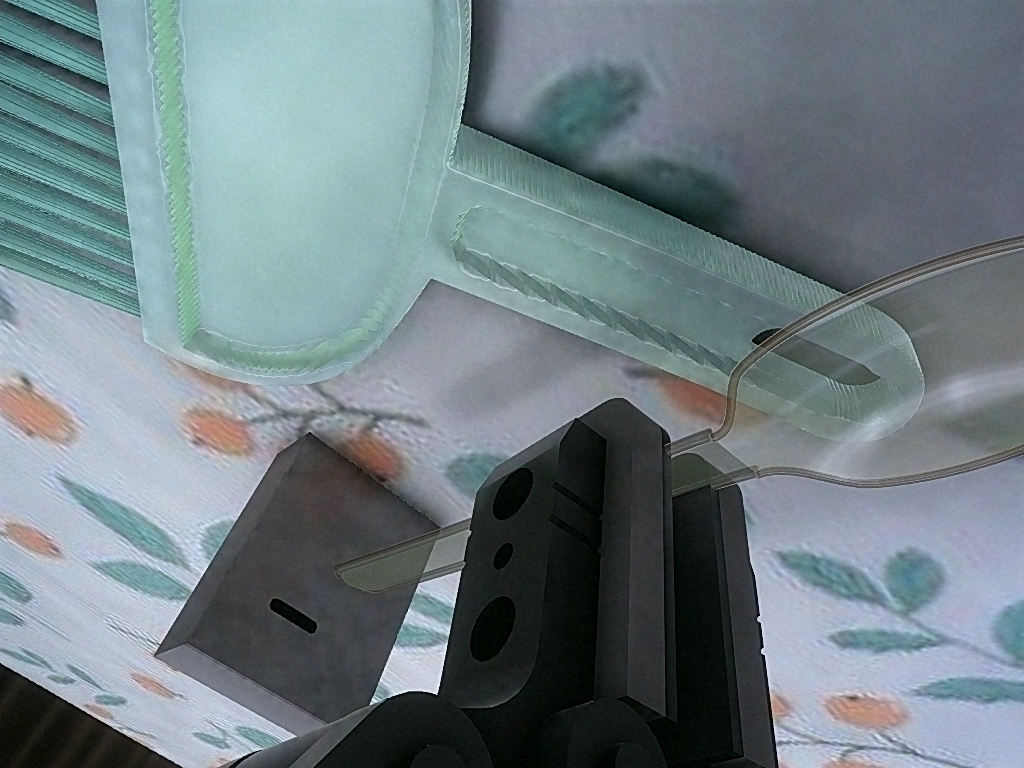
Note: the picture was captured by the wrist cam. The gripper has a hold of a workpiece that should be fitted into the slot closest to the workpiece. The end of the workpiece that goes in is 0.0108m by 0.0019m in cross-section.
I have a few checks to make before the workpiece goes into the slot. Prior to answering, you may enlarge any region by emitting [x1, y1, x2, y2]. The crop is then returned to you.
[240, 460, 510, 730]
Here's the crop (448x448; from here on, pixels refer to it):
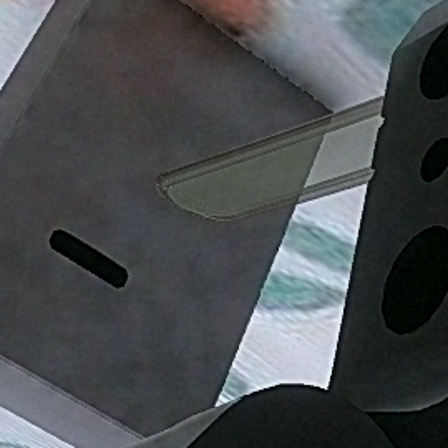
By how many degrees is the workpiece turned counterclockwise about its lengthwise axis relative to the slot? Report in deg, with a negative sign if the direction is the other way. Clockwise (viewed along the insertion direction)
6
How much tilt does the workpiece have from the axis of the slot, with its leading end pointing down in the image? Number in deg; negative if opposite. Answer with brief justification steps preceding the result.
Leading end at [180, 204]
30 mm back along its center line: [337, 148]
If it were straight, that would be at [336, 143]
The difference has a component of 4.8 px down in the image
At about 10.41 px/mm, that's 4.8 / 10.41 = 0.5 mm
Its back end leans asin(0.5 / 30) = 1° that way, so its leading end points up in the image
Final answer: -1
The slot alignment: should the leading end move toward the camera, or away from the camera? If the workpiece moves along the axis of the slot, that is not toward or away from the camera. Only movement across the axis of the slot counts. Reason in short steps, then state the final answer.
Leading end at [180, 204], slot at [89, 258]
Gap along the axis ≈ 26.4 mm
Pushed straight in, it lands at [73, 246]
Its miss has a component of 11.2 px toward the camera
Scale that way ≈ 7.46 px/mm
Offset = 11.2 / 7.46 = 1.5 mm
Final answer: Away
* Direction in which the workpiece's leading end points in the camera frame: [-0.65, 0.35, 0.68]
